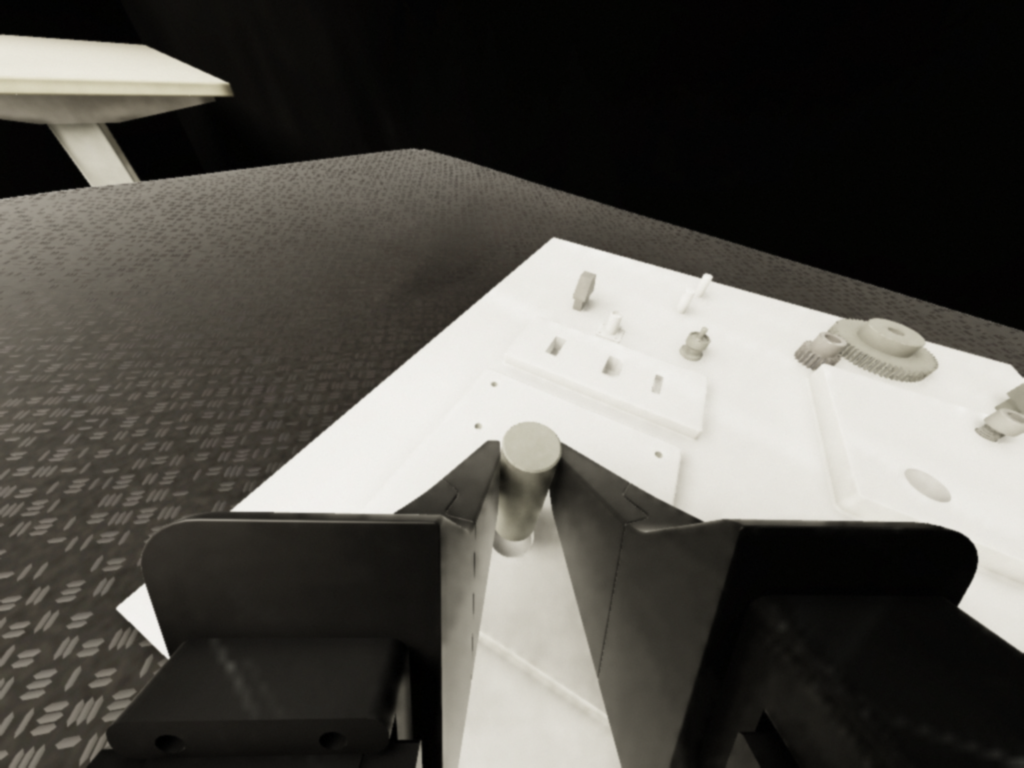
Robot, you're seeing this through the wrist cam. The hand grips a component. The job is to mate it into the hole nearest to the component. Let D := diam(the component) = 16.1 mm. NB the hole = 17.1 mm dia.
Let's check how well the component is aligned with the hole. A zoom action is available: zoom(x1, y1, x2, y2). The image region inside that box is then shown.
zoom(420, 410, 600, 590)
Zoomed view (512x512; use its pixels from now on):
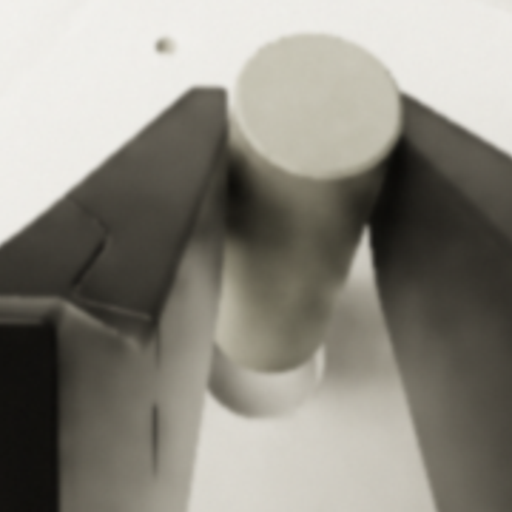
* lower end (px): (268, 311)
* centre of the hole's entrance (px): (260, 349)
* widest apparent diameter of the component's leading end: 126 px
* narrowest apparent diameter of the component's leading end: 120 px
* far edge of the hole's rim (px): (273, 288)
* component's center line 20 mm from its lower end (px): (284, 241)
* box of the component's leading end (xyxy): [206, 252, 329, 375]
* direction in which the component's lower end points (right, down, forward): [-0.09, 0.69, 0.72]
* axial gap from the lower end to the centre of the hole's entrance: 7.5 mm
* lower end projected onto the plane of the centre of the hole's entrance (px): (263, 334)
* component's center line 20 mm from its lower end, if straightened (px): (283, 238)
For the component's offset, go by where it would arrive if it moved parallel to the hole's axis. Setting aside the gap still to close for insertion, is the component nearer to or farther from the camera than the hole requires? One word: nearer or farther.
farther
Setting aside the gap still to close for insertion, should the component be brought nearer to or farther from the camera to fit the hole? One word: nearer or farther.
nearer
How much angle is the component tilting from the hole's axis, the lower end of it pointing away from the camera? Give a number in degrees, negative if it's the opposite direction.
1
